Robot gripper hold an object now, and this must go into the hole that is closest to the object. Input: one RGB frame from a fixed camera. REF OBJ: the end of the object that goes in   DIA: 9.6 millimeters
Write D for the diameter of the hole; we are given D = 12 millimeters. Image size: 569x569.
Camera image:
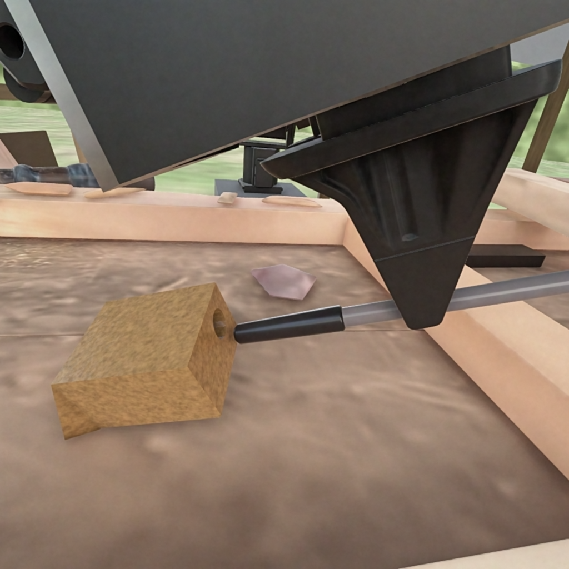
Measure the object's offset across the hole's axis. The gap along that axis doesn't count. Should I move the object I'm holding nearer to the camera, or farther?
I should move it nearer.
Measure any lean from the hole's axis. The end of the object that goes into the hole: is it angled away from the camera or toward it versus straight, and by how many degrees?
Away from the camera, 2°
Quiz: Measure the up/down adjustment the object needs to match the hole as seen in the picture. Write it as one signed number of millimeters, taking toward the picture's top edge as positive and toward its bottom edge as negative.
+5.3 mm
